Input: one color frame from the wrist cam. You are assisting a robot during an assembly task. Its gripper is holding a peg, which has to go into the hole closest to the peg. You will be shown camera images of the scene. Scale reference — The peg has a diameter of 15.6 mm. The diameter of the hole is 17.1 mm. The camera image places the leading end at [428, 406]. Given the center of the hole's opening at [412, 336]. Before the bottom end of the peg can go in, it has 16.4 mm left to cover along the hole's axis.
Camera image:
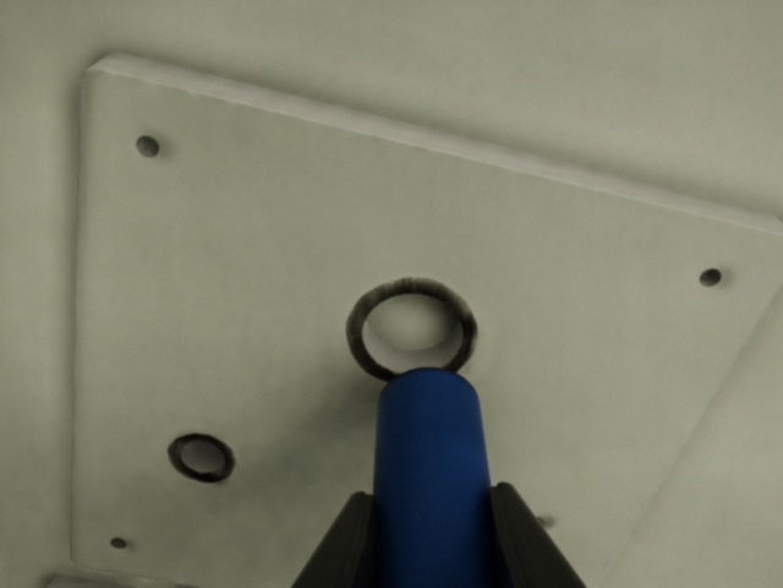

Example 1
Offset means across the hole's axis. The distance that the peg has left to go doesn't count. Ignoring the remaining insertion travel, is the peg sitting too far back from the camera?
Yes.
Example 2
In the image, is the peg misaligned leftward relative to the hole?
No
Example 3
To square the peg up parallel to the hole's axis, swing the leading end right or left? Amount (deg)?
right, 1°
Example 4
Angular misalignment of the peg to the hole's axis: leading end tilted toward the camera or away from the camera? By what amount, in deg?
away, 1°
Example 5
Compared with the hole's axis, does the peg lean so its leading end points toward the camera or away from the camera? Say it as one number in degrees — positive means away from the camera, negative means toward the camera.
1
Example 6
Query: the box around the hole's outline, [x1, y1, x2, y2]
[361, 293, 463, 377]
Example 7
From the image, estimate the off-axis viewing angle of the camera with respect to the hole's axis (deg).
35°
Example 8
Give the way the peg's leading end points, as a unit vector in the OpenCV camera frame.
[0.01, -0.51, 0.86]
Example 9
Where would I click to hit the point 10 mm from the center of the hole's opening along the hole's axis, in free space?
[412, 372]
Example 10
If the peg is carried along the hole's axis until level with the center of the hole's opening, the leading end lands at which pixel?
[426, 343]
